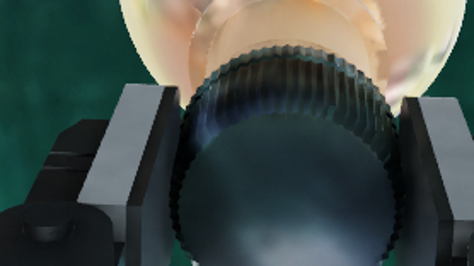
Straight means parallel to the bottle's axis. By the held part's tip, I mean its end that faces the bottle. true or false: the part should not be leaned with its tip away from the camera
true
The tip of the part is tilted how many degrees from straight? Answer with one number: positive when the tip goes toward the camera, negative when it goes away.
-3°
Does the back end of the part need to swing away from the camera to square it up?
Yes
